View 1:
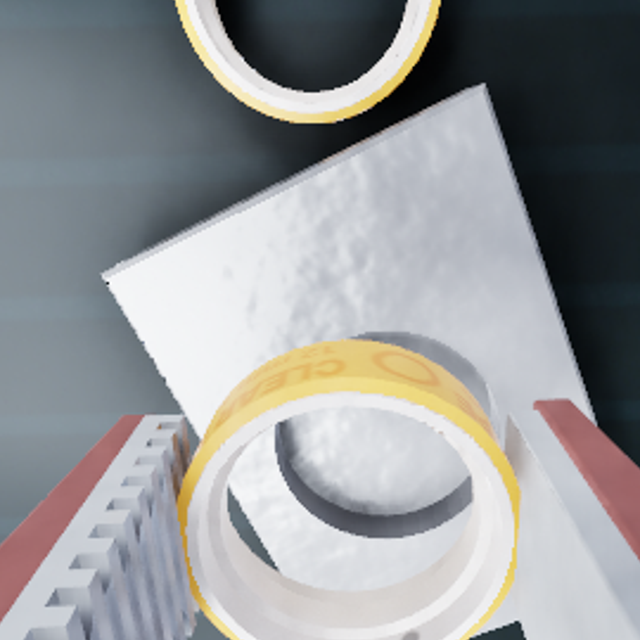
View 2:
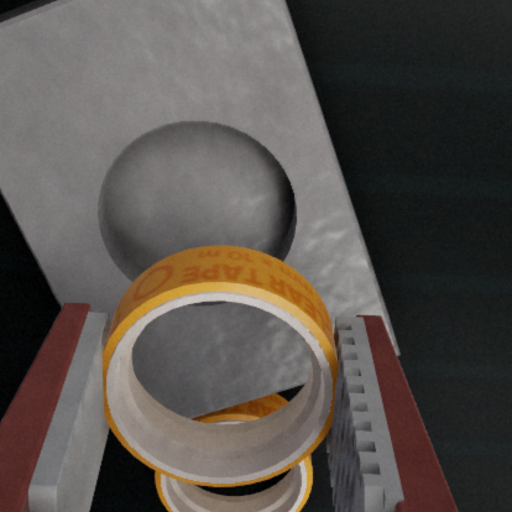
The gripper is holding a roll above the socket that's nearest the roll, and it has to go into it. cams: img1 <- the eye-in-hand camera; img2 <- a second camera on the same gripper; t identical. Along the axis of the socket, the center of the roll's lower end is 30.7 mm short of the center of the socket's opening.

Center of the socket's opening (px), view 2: (197, 218)
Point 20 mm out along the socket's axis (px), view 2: (191, 265)
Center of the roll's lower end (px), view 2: (222, 345)
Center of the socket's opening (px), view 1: (386, 442)
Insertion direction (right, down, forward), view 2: [0.00, -0.47, 0.88]
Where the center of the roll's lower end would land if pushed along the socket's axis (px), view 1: (350, 393)
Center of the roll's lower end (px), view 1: (350, 484)
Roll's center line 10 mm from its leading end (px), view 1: (350, 529)
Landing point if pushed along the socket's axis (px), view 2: (226, 261)

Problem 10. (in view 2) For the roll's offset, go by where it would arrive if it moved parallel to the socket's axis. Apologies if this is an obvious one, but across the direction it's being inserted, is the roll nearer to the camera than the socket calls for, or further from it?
further

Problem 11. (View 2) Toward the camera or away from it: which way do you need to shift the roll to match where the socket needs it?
Toward
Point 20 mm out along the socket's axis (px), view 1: (393, 502)
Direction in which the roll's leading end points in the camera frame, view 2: [0.00, -0.47, 0.88]
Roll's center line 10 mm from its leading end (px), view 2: (220, 380)
